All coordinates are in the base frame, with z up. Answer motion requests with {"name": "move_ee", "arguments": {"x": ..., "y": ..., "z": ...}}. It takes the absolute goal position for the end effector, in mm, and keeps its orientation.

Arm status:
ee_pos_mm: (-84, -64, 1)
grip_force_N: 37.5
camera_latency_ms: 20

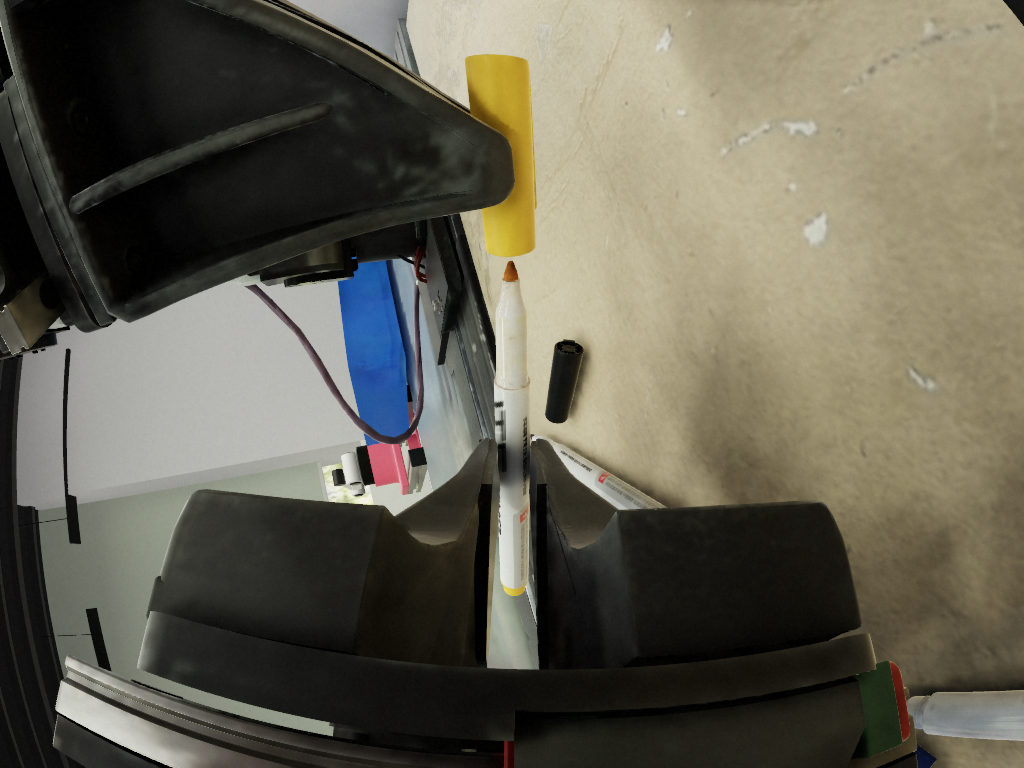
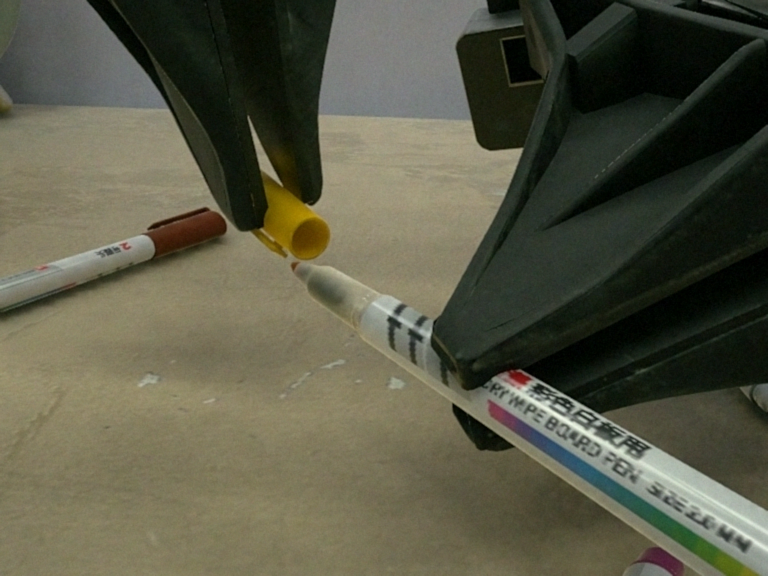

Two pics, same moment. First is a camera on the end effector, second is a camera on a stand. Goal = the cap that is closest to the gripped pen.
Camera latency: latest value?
20 ms

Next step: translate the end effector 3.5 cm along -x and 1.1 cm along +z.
{"name": "move_ee", "arguments": {"x": -119, "y": -64, "z": 12}}
